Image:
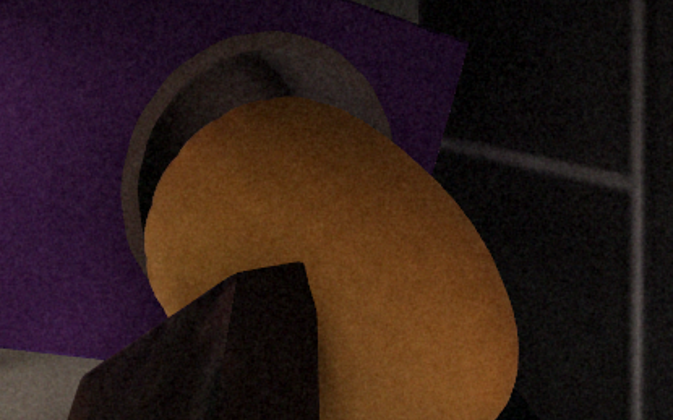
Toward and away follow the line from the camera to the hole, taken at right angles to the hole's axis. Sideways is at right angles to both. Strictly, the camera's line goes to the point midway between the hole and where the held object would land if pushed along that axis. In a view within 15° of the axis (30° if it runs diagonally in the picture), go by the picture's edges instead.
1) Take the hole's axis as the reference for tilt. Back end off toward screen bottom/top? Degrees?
Toward screen bottom, 6°
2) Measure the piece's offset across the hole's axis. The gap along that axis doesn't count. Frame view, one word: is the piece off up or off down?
down
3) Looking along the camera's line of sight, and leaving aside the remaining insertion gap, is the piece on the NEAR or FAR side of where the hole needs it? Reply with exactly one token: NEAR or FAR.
NEAR
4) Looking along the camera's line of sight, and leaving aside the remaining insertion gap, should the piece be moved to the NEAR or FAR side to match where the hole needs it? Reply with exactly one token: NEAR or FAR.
FAR
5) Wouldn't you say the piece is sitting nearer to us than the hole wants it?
Yes
